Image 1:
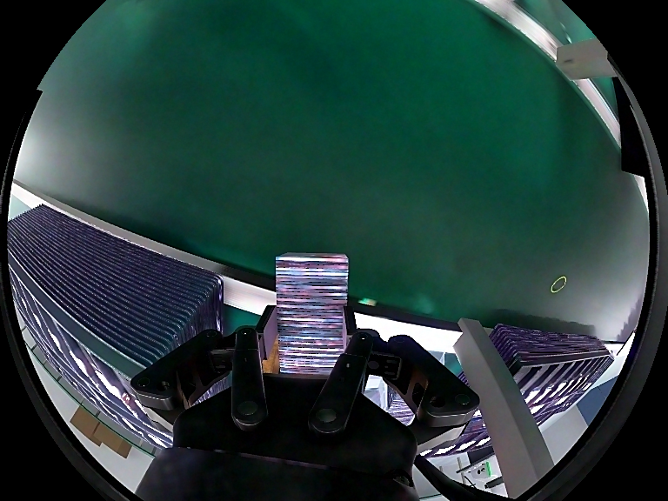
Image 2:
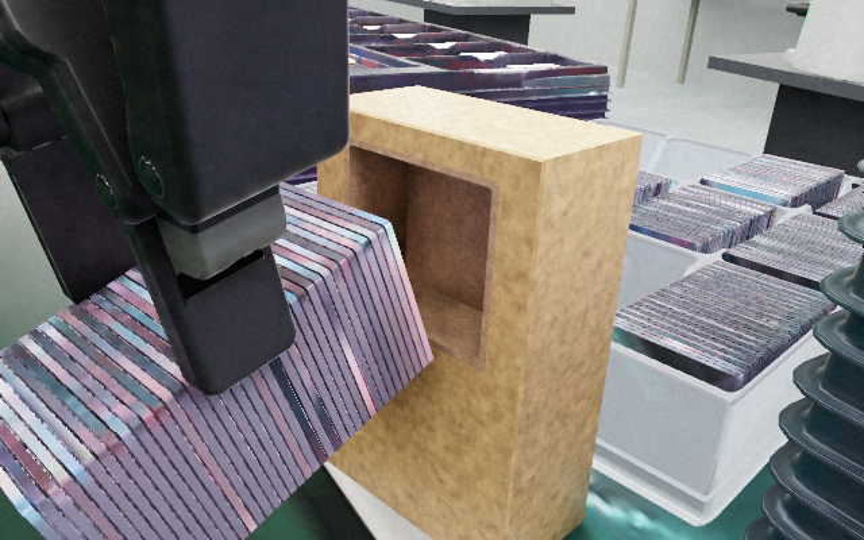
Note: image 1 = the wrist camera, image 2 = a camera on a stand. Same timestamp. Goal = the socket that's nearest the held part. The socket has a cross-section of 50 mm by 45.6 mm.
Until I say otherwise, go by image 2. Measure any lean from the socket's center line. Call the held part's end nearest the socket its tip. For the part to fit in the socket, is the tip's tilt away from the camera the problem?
No
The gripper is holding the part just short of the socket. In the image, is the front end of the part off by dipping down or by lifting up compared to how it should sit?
up
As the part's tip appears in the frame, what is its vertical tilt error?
Tip tilted up
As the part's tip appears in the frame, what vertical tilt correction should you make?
Tip tilted down
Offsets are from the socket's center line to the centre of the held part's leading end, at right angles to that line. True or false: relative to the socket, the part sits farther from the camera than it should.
True
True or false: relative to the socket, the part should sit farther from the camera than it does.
False
